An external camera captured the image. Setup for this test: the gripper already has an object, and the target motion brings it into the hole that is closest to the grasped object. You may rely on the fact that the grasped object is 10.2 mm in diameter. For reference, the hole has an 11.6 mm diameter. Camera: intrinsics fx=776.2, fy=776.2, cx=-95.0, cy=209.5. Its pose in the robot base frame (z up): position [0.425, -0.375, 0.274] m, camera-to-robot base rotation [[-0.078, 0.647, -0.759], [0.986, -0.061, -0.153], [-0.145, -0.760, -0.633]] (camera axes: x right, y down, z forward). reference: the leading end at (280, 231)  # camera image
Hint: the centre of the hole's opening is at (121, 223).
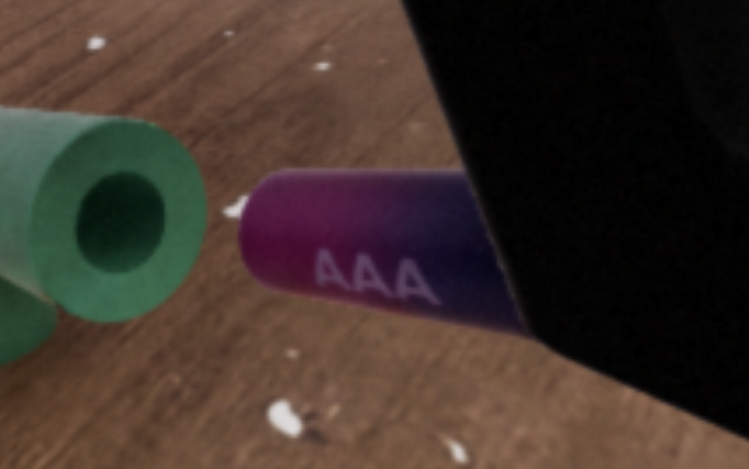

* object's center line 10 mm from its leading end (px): (392, 241)
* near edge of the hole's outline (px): (77, 211)

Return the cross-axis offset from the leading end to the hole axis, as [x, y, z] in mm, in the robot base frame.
[1.8, -0.3, -3.0]
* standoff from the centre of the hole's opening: 22.8 mm

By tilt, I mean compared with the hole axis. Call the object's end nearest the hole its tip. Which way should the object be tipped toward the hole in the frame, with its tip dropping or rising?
rising

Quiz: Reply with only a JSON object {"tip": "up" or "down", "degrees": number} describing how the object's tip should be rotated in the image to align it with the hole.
{"tip": "up", "degrees": 6.8}
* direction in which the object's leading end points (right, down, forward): [-0.35, -0.05, 0.94]

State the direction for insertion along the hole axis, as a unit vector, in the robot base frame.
[-0.79, -0.44, -0.42]
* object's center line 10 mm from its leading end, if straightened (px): (387, 257)

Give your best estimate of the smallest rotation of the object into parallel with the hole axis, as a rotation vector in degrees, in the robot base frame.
[-1, 6, -4]
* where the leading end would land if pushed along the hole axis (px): (122, 192)

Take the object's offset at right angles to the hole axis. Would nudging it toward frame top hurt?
Yes

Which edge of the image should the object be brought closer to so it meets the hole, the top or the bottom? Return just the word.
bottom
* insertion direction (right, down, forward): [-0.31, -0.16, 0.94]
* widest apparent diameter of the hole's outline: 105 px
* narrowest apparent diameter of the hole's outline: 88 px

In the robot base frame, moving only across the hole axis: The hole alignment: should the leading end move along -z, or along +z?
-z
